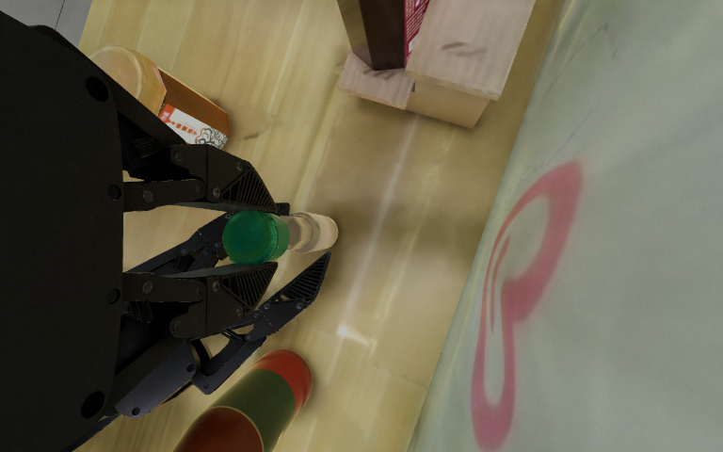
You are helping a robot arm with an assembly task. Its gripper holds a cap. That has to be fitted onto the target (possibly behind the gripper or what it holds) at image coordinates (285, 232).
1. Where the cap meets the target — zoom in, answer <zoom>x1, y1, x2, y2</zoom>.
<zoom>210, 190, 310, 290</zoom>
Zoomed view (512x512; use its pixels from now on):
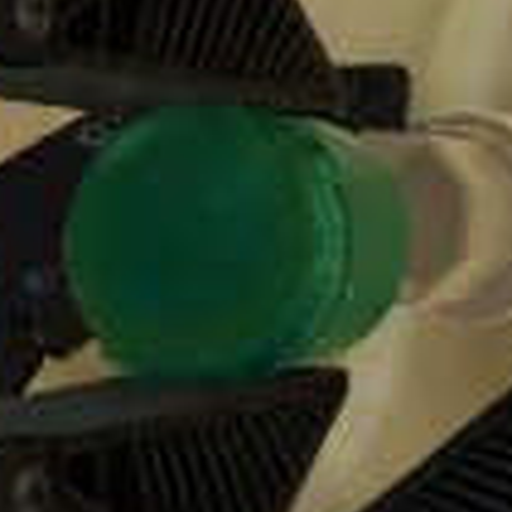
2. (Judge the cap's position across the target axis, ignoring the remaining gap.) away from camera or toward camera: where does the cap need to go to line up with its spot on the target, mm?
toward camera, 2.3 mm
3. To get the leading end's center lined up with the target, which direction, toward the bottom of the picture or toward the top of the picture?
Up
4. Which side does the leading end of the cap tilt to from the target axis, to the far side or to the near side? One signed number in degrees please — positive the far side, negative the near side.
1.5
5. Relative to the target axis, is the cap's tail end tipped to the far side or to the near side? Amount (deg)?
Near side, 1.5 deg
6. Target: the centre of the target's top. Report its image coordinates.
(388,217)
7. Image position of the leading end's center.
(294,241)
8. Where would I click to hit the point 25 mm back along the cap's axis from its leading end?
(199,244)
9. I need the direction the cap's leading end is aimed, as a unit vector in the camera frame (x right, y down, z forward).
[0.13, 0.02, 0.99]
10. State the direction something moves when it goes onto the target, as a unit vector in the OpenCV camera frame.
[0.16, 0.02, 0.99]
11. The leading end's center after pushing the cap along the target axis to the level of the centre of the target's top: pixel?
(374,238)
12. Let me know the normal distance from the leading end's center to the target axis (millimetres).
3.9 mm
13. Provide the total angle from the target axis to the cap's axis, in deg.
1.5 deg
